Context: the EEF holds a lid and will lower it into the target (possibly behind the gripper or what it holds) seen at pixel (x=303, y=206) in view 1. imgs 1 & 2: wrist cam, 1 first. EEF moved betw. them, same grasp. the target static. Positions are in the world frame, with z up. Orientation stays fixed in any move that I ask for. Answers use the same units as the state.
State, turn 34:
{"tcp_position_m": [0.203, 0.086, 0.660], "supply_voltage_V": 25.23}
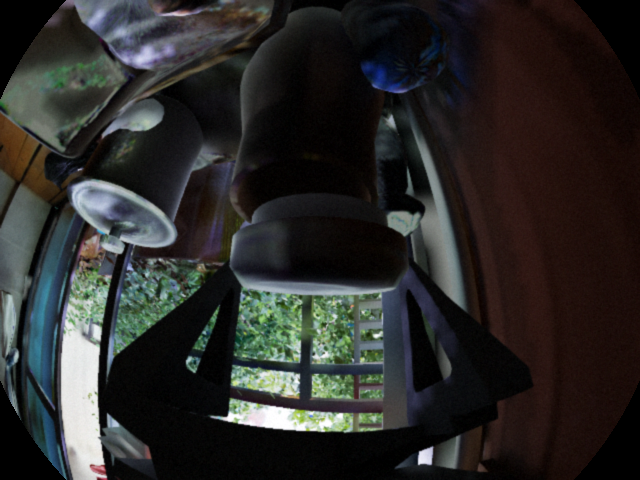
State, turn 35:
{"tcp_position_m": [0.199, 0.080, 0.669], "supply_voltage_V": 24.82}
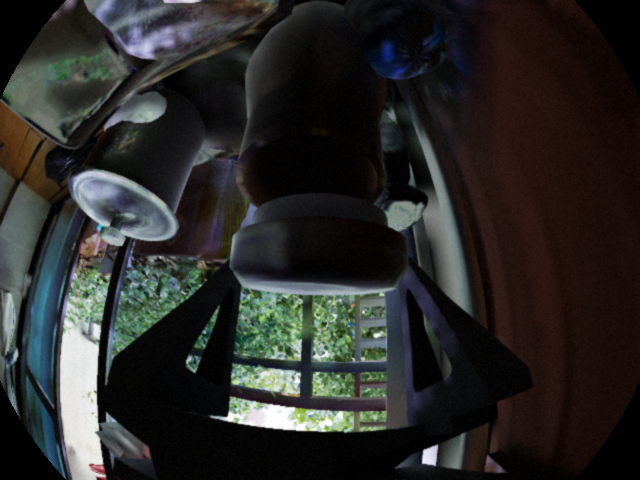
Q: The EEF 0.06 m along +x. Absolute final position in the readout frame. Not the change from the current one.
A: [0.259, 0.080, 0.669]
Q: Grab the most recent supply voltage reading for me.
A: 24.82 V
